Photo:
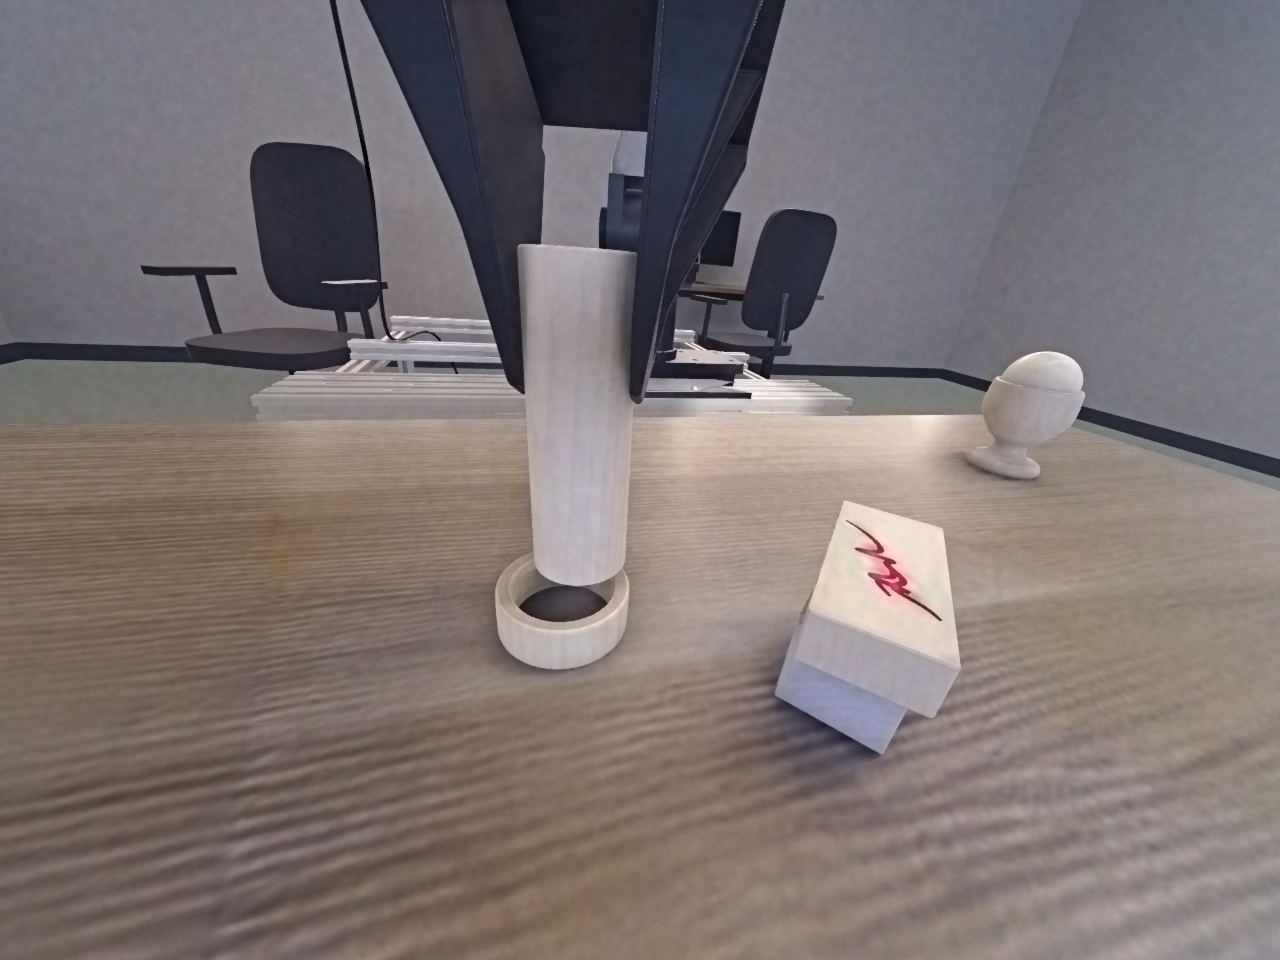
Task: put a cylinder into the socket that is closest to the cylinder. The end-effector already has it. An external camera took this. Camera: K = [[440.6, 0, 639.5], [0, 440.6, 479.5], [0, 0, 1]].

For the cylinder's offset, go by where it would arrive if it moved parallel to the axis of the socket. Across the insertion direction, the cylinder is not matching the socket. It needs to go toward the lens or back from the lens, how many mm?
Toward the lens, 8 mm.

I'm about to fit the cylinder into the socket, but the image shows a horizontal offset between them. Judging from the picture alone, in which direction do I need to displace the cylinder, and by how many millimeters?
Left, 5 mm.

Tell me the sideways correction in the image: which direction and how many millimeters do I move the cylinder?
Left, 5 mm

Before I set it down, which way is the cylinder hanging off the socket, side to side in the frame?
Right
